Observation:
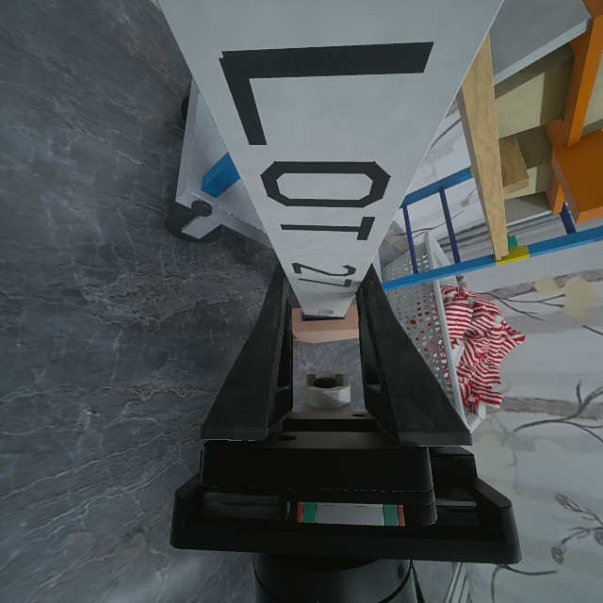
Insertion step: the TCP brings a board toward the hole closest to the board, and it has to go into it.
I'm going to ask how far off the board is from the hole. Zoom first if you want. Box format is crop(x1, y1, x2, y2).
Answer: crop(270, 220, 380, 330)
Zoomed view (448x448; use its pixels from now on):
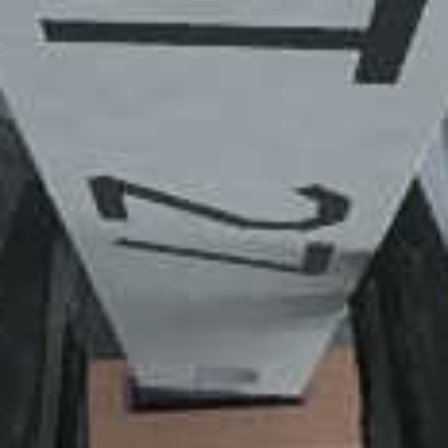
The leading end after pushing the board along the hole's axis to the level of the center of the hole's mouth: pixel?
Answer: (221, 391)
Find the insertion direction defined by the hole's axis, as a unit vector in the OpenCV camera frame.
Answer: [0.11, 0.29, 0.95]
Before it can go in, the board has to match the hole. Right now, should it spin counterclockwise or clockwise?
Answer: counterclockwise
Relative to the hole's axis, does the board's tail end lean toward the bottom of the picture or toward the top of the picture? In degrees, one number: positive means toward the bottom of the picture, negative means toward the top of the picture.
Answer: 4.6
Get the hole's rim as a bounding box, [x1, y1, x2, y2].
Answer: [129, 367, 301, 413]
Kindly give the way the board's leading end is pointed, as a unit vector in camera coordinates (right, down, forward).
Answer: [0.09, 0.21, 0.97]
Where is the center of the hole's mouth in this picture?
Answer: (214, 390)
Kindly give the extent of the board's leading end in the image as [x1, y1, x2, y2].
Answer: [140, 363, 302, 396]
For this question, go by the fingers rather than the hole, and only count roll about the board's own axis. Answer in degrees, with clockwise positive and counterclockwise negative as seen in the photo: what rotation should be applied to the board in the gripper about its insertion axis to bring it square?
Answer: -5.6°
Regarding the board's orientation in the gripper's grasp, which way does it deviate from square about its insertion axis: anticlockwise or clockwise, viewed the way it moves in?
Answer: Clockwise
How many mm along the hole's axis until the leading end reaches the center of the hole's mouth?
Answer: Hard to tell when looking along the axis: roughly 0 to 17 mm. A side view would help.
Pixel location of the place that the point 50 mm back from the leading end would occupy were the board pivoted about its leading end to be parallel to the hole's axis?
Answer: (214, 307)
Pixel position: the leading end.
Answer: (220, 379)
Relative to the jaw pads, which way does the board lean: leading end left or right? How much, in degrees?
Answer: right, 0.1°
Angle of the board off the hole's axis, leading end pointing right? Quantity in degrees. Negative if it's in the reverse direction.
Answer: -1.1
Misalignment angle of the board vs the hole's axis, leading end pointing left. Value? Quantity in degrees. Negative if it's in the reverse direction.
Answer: 1.1
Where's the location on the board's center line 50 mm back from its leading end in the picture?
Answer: (221, 329)
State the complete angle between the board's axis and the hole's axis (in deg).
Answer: 4.7°
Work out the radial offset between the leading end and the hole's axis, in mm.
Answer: 2 mm
